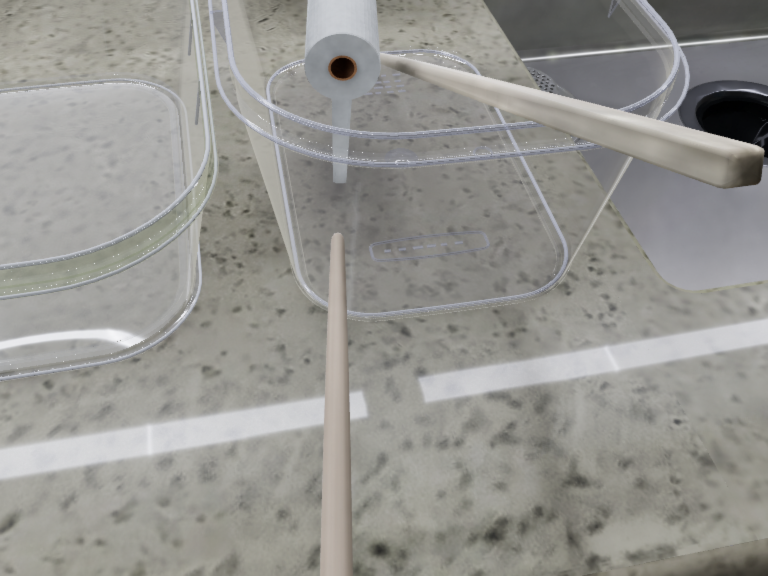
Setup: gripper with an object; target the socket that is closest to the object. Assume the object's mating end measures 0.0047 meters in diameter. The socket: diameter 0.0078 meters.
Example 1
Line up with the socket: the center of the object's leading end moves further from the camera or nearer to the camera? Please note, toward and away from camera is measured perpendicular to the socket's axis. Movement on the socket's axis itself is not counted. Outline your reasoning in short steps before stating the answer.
Leading end at (337, 235), socket at (342, 68)
Gap along the axis ≈ 77.4 mm
Pushed straight in, it lands at (337, 74)
Its miss has a component of 6.0 px further from the camera
Scale that way ≈ 2.69 px/mm
Offset = 6.0 / 2.69 = 2.2 mm
Final answer: nearer

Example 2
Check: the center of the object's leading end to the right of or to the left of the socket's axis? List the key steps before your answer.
Leading end at (337, 235), socket at (342, 68)
Gap along the axis ≈ 77.4 mm
Pushed straight in, it lands at (337, 74)
Its miss has a component of 4.9 px to the left
Scale that way ≈ 3.04 px/mm
Offset = 4.9 / 3.04 = 1.6 mm
Final answer: left

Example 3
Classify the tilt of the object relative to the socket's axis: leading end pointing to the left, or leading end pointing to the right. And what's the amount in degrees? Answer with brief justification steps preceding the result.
Leading end at (337, 235)
50 mm back along its center line: (337, 390)
If it were straight, that would be at (337, 392)
The difference has a component of 0.6 px to the left
At about 4.6 px/mm, that's 0.6 / 4.6 = 0.1 mm
Its tail end leans asin(0.1 / 50) = 0° that way
Final answer: 0 deg

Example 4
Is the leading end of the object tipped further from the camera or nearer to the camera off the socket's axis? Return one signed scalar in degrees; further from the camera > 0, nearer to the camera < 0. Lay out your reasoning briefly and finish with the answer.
Leading end at (337, 235)
50 mm back along its center line: (337, 390)
If it were straight, that would be at (337, 392)
The difference has a component of 1.9 px nearer to the camera
At about 2.68 px/mm, that's 1.9 / 2.68 = 0.7 mm
Its tail end leans asin(0.7 / 50) = 1° that way, so its leading end points further from the camera
Final answer: +1

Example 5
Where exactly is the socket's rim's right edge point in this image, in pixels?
(354, 68)

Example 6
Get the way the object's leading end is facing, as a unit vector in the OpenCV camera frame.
[-0.04, -0.72, 0.69]

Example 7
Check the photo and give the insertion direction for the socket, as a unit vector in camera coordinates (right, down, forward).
[-0.04, -0.73, 0.68]
